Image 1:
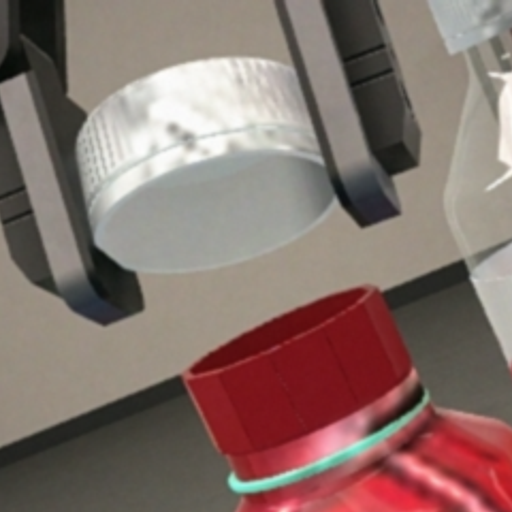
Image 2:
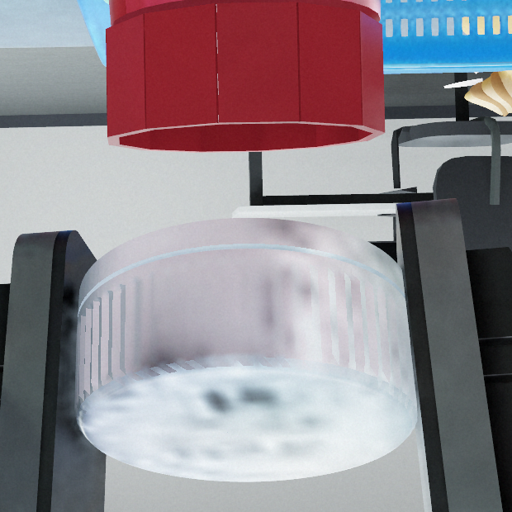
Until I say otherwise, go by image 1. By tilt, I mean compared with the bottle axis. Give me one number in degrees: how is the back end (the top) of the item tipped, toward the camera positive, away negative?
-28°
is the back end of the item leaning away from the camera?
yes
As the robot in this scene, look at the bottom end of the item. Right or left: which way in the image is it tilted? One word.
left
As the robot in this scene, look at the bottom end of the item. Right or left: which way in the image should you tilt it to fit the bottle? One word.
right
